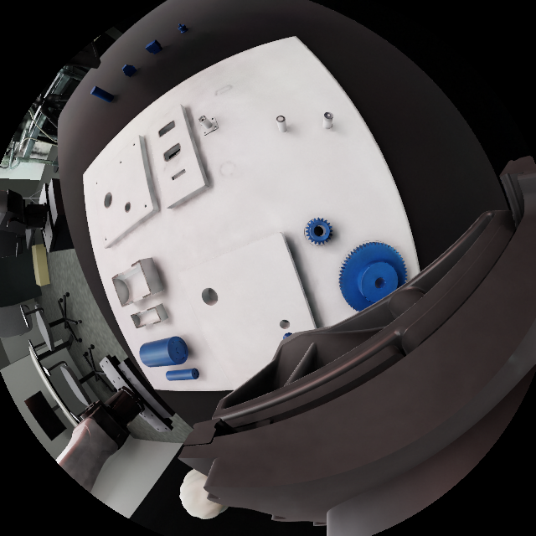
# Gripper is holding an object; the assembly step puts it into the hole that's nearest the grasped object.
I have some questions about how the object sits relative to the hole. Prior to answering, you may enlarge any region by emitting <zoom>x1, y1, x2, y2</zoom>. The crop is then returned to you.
<zoom>230, 280, 330, 380</zoom>
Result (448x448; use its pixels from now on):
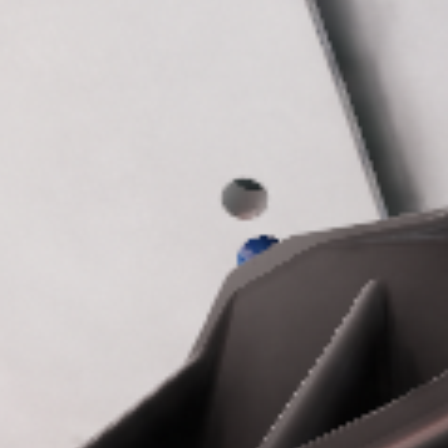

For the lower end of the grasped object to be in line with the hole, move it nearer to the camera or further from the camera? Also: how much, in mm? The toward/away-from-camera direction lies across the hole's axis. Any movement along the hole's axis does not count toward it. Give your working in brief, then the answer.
Leading end at (261, 257), hole at (245, 199)
Gap along the axis ≈ 28.2 mm
Pushed straight in, it lands at (274, 184)
Its miss has a component of 20.7 px nearer to the camera
Scale that way ≈ 4.64 px/mm
Offset = 20.7 / 4.64 = 4.5 mm
=> 4.5 mm further
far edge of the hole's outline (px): (241, 219)
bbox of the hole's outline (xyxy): [221, 178, 268, 219]
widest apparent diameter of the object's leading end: 51 px
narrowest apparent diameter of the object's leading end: 45 px
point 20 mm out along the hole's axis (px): (232, 250)
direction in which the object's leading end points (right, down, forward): [-0.14, 0.04, 0.99]
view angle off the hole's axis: 27°
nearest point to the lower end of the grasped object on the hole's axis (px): (226, 274)
